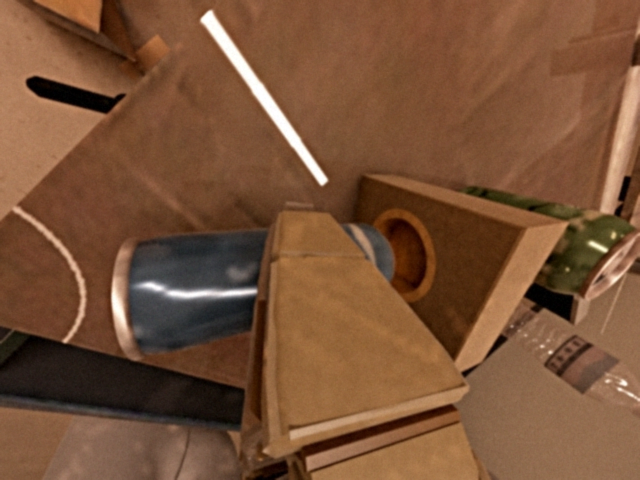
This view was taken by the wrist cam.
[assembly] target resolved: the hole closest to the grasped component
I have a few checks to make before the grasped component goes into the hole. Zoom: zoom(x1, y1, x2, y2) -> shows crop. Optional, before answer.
zoom(110, 90, 500, 480)
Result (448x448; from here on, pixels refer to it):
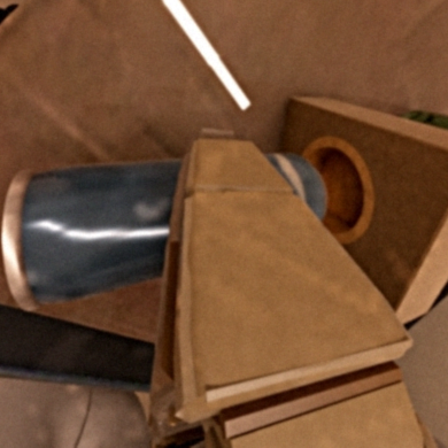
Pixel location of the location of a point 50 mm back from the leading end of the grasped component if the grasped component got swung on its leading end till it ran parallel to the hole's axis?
[227, 206]
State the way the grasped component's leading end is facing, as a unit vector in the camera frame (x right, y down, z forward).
[0.89, -0.08, 0.45]
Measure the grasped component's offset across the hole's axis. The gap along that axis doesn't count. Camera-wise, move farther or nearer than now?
Nearer
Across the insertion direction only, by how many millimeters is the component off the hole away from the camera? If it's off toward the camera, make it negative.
+7.0 mm
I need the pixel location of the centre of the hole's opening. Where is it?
[327, 189]
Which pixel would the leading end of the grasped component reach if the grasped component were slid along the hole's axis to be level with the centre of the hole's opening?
[320, 191]
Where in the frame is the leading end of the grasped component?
[302, 194]
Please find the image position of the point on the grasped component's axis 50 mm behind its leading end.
[230, 205]
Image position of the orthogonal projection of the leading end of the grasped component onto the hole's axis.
[309, 192]
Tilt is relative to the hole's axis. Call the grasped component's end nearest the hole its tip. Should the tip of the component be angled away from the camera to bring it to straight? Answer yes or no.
no
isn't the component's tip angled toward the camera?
no
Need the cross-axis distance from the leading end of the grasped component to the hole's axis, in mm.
7.0 mm
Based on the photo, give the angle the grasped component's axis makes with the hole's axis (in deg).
6 deg
